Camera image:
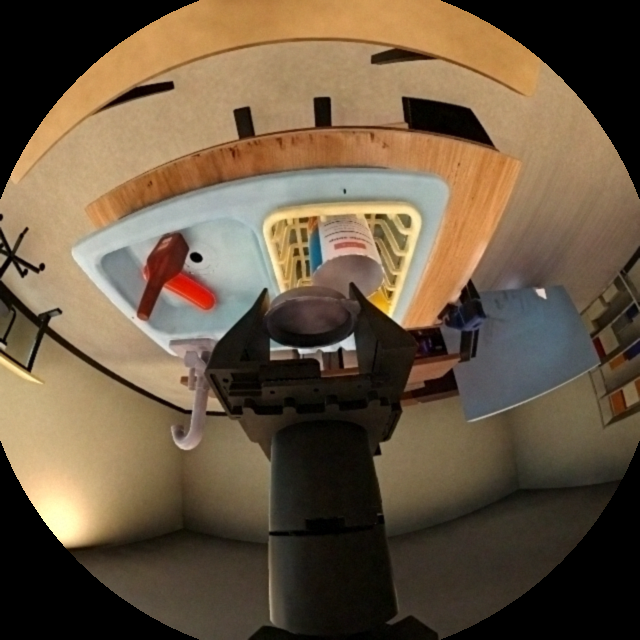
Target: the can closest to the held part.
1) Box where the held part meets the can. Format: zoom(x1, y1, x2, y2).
zoom(170, 130, 450, 410)
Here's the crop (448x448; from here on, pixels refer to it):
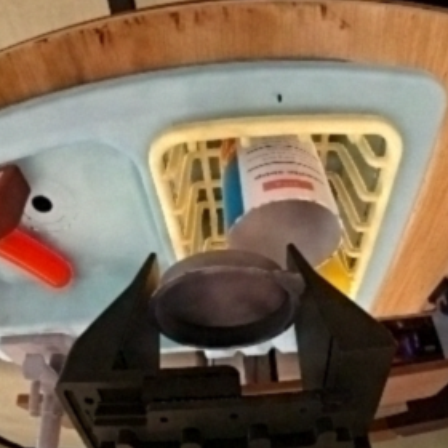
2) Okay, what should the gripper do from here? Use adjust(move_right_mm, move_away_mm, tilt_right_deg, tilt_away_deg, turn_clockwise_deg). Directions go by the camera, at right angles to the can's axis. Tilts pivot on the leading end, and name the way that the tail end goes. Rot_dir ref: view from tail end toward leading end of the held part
adjust(32.3, 8.6, 0, 0, 0)
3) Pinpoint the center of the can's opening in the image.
(285, 242)
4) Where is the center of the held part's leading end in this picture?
(223, 293)
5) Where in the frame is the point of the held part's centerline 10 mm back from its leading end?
(224, 312)
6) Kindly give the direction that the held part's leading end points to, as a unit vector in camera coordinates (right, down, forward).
[-0.06, -0.83, 0.55]
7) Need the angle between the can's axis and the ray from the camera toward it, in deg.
49°
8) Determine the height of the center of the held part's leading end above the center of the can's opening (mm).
33 mm
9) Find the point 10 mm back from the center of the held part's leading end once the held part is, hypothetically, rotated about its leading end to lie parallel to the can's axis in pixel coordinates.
(224, 312)
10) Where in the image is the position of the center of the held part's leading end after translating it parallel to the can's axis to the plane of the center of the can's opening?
(221, 238)
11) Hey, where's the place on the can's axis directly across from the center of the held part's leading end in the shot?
(295, 295)
